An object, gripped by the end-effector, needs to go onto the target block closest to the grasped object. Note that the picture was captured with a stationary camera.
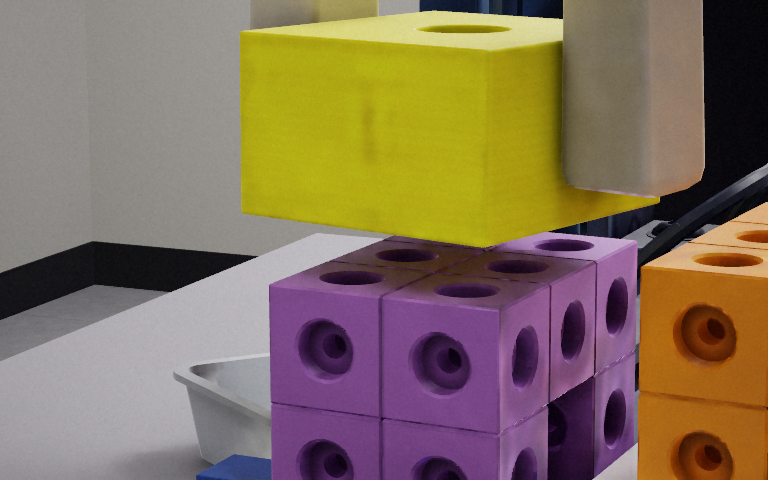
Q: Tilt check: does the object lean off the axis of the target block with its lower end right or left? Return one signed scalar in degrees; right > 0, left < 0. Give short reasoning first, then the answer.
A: Lower end at x=453, y=208
30 mm back along its center line: x=455, y=28
If it were straight, that would be at x=453, y=28
The difference has a component of 1.4 px right
At about 6.1 px/mm, that's 1.4 / 6.1 = 0.2 mm
Its back end leans asin(0.2 / 30) = 0° that way
So: 0

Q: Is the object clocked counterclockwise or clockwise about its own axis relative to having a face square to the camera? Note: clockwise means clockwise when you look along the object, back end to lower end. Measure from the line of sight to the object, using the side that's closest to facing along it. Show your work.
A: Across its lower end, its midline runs from x=339, y=193 to x=577, y=224
Square to the camera, that would run from x=307, y=207 to x=601, y=209
So it's rolled about 36° clockwise
So: clockwise

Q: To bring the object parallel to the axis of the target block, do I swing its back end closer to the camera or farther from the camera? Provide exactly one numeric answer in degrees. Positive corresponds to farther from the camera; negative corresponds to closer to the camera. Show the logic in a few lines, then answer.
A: If it were straight, the object would be seen about 79° from end-on
It's seen about 80° from end-on
Its back end leans 80 - 79 = 1° farther from the camera, so its lower end points closer to the camera
So: -1

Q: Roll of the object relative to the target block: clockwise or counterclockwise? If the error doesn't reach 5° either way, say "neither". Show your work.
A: Across its lower end, its midline runs from x=339, y=193 to x=577, y=224
Matched to the target block, that would run from x=324, y=197 to x=590, y=220
So it's rolled about 11° clockwise
So: clockwise

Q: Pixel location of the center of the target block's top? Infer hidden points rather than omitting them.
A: x=461, y=260

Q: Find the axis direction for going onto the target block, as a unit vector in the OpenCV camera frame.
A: [0.01, 0.98, 0.20]

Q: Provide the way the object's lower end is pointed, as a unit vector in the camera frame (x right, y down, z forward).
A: [0.00, 0.98, 0.18]

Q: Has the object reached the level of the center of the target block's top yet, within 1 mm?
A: no

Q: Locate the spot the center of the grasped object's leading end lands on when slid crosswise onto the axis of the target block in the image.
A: x=461, y=206

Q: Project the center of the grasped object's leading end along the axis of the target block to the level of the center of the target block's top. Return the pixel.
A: x=453, y=263
